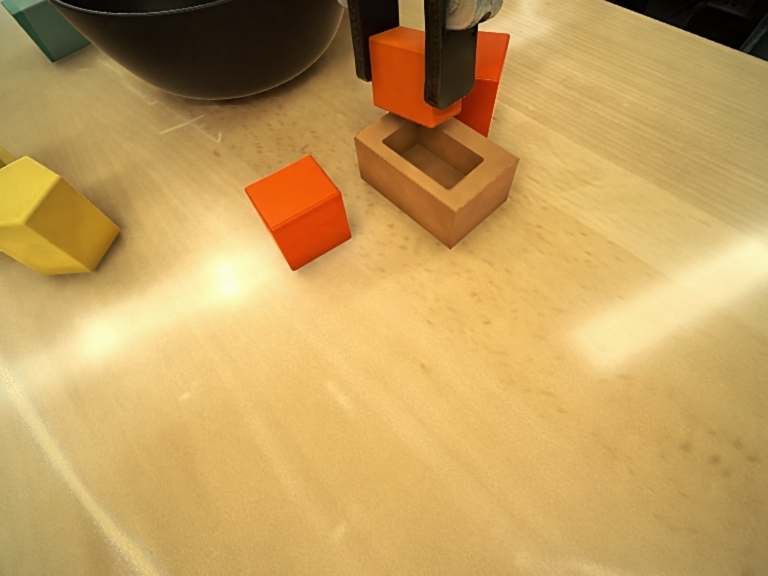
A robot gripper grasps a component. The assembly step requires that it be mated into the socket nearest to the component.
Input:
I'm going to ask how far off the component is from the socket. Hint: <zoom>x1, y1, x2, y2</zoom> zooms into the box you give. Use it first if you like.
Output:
<zoom>320, 30, 530, 240</zoom>
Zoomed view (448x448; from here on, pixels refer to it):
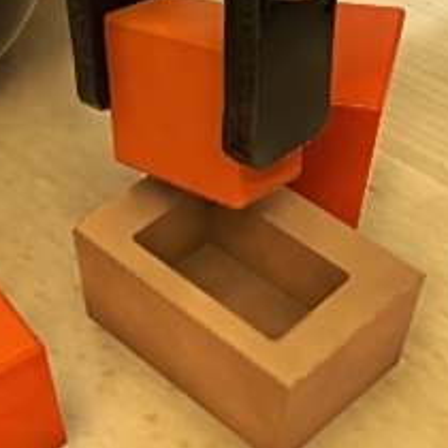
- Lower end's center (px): [205, 169]
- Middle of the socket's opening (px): [239, 257]
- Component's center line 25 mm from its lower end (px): [200, 35]
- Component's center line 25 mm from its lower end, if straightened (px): [205, 51]
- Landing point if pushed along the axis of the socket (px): [205, 200]
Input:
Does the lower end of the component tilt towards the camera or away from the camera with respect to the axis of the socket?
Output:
Towards
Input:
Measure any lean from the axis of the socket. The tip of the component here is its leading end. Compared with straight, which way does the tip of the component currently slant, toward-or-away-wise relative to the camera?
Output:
Toward the camera
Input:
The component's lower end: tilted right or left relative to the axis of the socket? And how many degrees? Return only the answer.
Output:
Right, 3°
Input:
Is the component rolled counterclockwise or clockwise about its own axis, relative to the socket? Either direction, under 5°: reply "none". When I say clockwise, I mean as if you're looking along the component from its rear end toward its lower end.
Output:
none
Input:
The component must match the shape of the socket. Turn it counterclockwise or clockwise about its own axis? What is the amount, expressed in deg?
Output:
0°
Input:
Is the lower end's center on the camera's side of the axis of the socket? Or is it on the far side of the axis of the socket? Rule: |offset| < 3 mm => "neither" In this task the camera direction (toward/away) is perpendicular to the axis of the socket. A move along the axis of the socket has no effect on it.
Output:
Far side
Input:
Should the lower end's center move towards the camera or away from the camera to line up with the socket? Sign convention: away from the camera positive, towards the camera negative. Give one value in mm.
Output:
-17.0
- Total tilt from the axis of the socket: 15°
